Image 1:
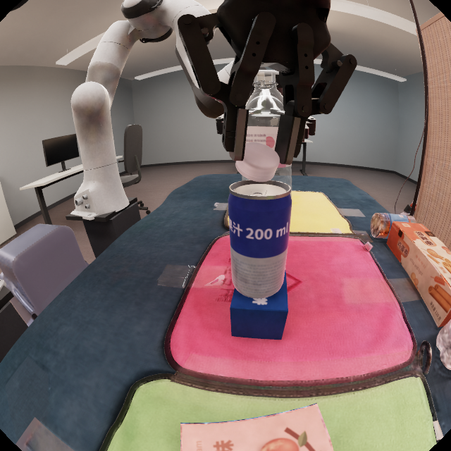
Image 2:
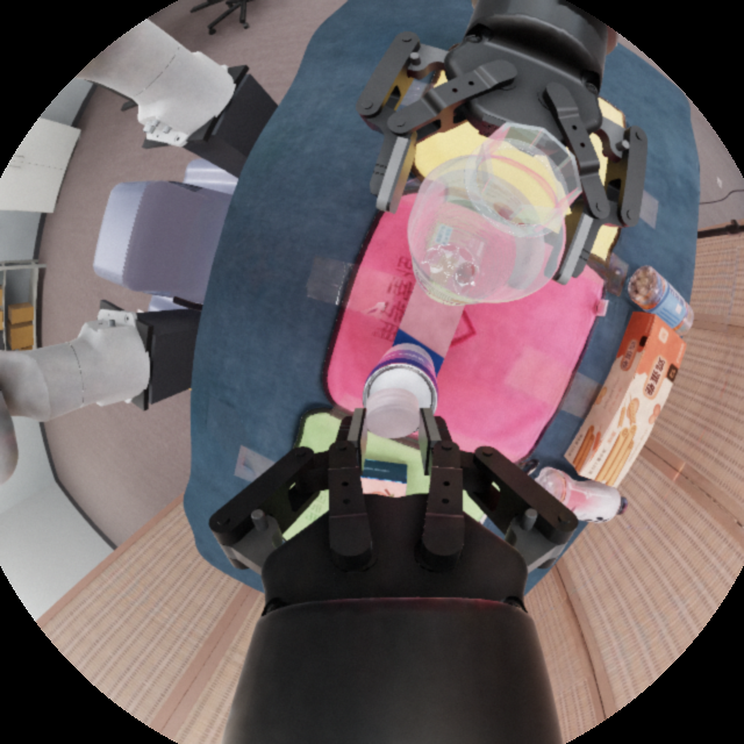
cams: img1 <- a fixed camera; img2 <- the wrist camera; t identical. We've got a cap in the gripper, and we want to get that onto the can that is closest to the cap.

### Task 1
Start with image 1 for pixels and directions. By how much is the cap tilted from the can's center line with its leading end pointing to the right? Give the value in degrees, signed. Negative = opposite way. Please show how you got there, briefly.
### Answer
Leading end at (255, 167)
10 mm back along its center line: (258, 158)
If it were straight, that would be at (255, 155)
The difference has a component of 3.6 px to the right
At about 1.27 px/mm, that's 3.6 / 1.27 = 2.8 mm
Its rear end leans asin(2.8 / 10) = 16° that way, so its leading end points to the left
Final answer: -16
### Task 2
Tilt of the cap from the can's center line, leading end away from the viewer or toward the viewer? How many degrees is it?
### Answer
away, 29°
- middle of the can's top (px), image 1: (260, 189)
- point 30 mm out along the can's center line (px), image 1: (260, 153)
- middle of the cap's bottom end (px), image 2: (392, 405)
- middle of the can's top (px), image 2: (399, 399)
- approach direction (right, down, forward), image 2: [0.17, -0.22, 0.96]
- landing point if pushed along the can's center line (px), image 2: (394, 396)
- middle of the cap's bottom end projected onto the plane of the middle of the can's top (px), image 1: (255, 189)
